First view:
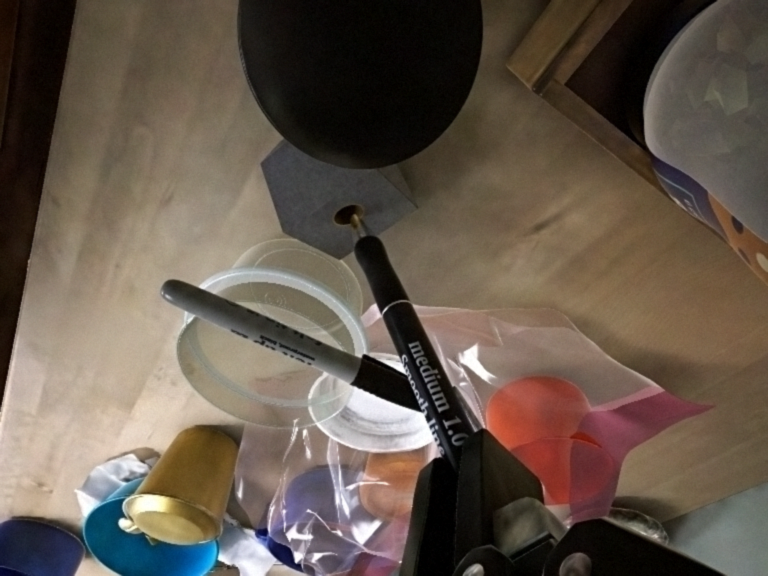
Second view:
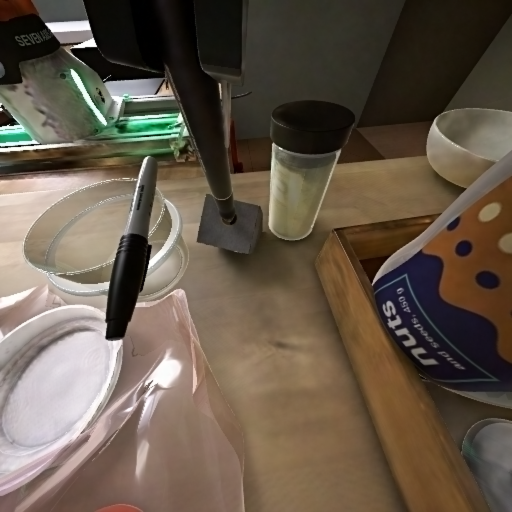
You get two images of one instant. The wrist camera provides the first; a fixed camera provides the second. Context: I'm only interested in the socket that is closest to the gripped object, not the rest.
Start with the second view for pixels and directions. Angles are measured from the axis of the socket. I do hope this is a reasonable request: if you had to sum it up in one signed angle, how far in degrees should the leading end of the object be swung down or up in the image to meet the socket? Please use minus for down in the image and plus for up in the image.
+11°

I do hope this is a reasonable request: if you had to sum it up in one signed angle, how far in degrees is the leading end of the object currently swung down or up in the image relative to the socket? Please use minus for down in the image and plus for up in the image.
-11°

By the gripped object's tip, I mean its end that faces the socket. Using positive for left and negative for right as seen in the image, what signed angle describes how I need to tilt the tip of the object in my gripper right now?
-9°

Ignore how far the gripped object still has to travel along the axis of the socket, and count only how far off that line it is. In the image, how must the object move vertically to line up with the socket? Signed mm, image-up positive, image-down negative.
+2.4 mm
